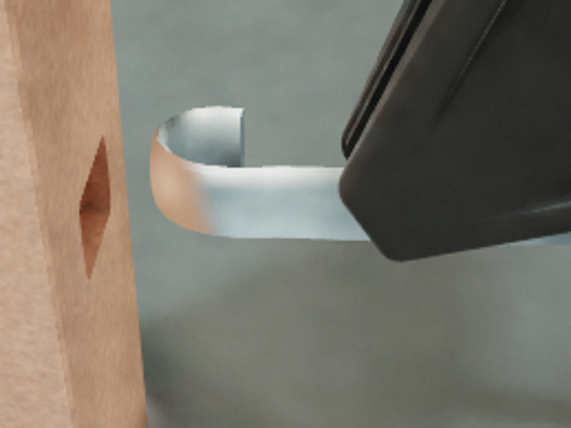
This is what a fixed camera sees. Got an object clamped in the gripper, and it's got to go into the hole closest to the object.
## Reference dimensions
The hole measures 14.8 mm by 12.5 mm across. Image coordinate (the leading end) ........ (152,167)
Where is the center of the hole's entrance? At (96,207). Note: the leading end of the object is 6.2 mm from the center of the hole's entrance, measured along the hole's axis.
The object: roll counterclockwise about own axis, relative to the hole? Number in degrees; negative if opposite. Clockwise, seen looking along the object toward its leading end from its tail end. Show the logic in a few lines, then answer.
Across its leading end, its midline runs from (149,132) to (155,200)
Matched to the hole, that would run from (149,132) to (154,200)
So it's rolled about 1° counterclockwise
Final answer: 1
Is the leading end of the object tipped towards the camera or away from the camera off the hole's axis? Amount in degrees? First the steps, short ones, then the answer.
If it were straight, the object would be seen about 81° from end-on
It's seen about 81° from end-on
Its tail end leans 81 - 81 = 0°
Final answer: 0°
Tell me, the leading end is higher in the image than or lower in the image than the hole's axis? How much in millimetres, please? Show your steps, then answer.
Leading end at (152,167), hole at (96,207)
Gap along the axis ≈ 6.2 mm
Pushed straight in, it lands at (100,164)
Its miss has a component of 42.8 px up in the image
Scale that way ≈ 8.26 px/mm
Offset = 42.8 / 8.26 = 5.2 mm
Final answer: 5.2 mm higher
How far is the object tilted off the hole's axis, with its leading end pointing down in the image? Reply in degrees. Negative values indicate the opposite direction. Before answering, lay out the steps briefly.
Leading end at (152,167)
20 mm back along its center line: (333,173)
If it were straight, that would be at (332,176)
The difference has a component of 3.0 px up in the image
At about 8.93 px/mm, that's 3.0 / 8.93 = 0.3 mm
Its tail end leans asin(0.3 / 20) = 1° that way, so its leading end points down in the image
Final answer: 1
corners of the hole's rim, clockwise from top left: (104,128), (112,205), (87,286), (77,209)
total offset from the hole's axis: 5.2 mm
